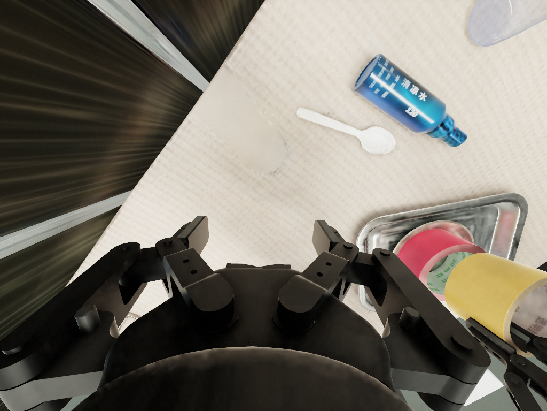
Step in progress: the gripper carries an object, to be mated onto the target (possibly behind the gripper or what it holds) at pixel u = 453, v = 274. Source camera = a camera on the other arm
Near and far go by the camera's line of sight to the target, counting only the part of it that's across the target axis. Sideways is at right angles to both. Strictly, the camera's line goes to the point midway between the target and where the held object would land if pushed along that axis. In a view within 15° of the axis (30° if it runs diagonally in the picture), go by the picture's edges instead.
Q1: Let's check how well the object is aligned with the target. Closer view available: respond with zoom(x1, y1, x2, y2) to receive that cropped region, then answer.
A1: zoom(347, 180, 547, 380)
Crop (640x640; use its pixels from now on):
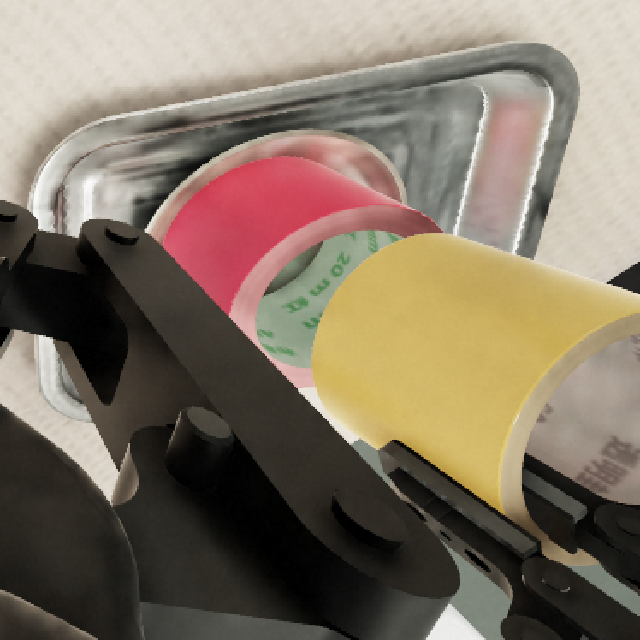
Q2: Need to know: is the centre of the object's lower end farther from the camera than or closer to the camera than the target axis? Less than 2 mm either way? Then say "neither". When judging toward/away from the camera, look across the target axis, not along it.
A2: neither
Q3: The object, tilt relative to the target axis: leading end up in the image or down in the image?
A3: Down
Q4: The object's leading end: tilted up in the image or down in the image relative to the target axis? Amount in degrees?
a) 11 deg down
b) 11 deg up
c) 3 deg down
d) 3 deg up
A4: a
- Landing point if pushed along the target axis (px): (348, 296)
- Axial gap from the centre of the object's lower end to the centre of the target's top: 25.7 mm
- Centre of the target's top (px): (340, 302)
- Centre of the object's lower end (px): (410, 337)
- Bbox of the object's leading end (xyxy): [310, 232, 505, 437]
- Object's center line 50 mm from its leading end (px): (594, 427)
